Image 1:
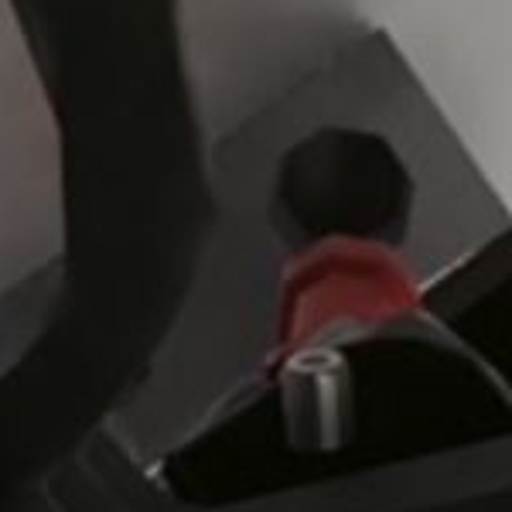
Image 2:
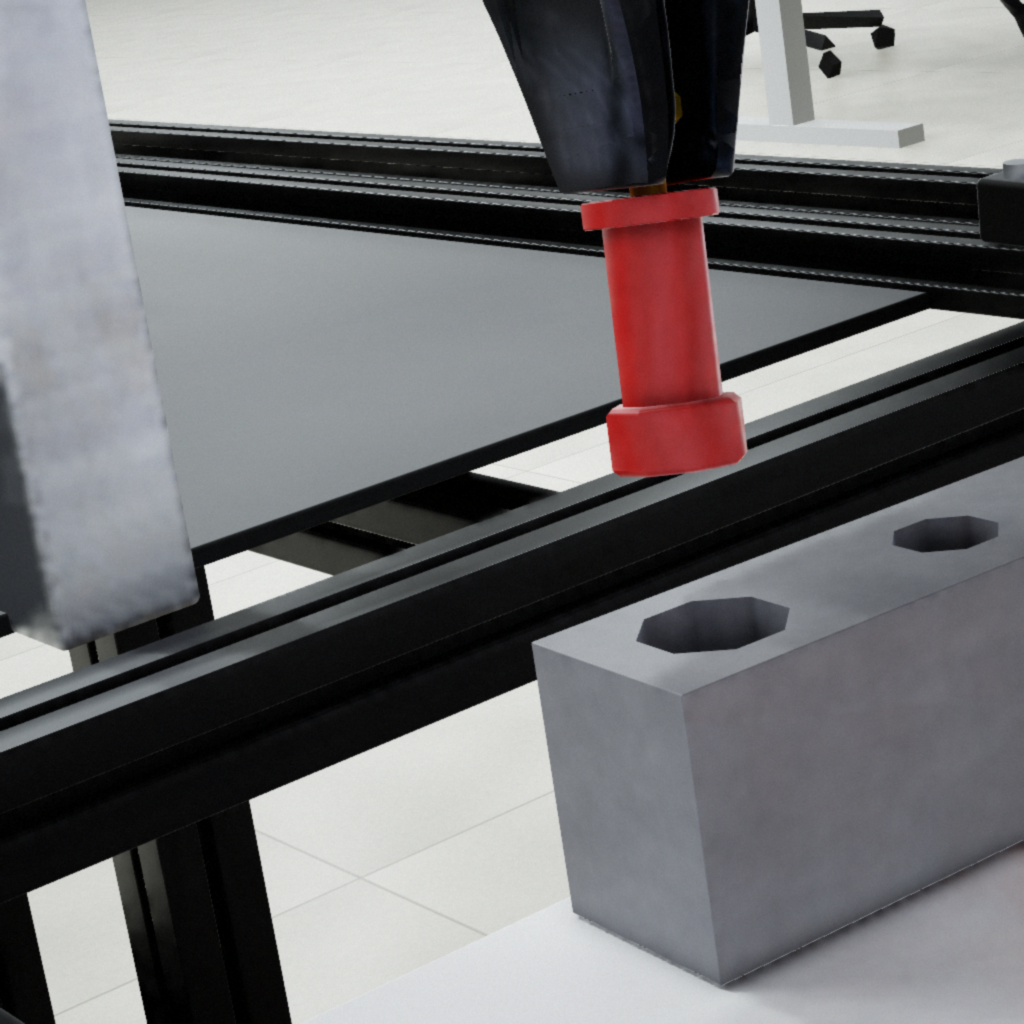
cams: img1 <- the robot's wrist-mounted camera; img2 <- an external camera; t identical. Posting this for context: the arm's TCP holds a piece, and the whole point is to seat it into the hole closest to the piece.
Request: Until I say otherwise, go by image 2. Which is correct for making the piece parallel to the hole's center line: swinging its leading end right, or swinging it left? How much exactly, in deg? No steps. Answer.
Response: Right, 1 degree
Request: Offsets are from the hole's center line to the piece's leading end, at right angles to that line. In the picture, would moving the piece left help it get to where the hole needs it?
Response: No
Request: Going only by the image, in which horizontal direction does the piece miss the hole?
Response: Leftward
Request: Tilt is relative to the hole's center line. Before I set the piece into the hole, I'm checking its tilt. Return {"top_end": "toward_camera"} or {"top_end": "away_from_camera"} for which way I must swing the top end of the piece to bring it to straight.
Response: {"top_end": "toward_camera"}
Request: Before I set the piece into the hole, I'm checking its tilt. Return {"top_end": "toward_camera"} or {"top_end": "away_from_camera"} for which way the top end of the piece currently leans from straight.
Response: {"top_end": "away_from_camera"}
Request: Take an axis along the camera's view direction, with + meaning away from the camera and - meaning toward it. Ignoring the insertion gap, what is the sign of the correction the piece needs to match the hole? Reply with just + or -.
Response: -
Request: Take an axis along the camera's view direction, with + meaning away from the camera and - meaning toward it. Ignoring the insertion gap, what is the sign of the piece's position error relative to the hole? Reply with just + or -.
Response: +
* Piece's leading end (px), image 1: [347, 300]
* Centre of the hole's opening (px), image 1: [340, 200]
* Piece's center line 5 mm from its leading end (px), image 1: [347, 312]
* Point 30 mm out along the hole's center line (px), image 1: [337, 220]
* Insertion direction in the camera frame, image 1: [0.07, -0.15, 0.99]
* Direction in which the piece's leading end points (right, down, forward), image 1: [0.09, -0.33, 0.94]
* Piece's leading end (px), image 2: [681, 467]
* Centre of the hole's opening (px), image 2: [713, 624]
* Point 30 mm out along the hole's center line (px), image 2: [686, 425]
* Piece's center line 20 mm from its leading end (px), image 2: [665, 332]
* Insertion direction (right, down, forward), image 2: [0.15, 0.95, 0.29]
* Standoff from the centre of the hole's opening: 20 mm
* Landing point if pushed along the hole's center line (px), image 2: [698, 598]
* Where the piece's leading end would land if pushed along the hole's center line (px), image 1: [348, 280]
